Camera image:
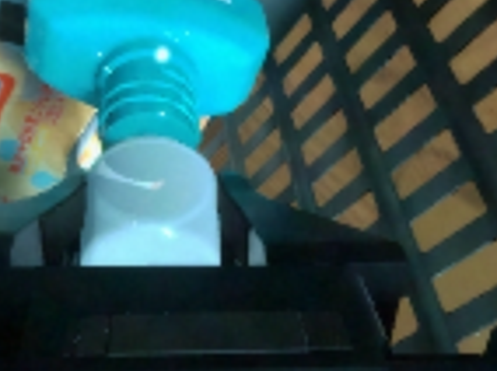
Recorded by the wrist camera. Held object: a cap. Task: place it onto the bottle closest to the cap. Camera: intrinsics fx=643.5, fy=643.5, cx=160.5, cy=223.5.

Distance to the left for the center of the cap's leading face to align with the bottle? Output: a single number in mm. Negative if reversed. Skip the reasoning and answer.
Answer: 0.2
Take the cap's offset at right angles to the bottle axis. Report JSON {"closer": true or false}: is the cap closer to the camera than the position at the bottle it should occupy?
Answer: {"closer": false}
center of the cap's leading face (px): [150, 178]
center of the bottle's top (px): [149, 152]
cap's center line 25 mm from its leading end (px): [150, 252]
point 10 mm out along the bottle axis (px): [149, 179]
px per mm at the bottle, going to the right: 3.7
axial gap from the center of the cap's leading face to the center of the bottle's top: 7.6 mm
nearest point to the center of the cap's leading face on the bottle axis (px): [149, 172]
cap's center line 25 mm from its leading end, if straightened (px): [152, 254]
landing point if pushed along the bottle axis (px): [149, 158]
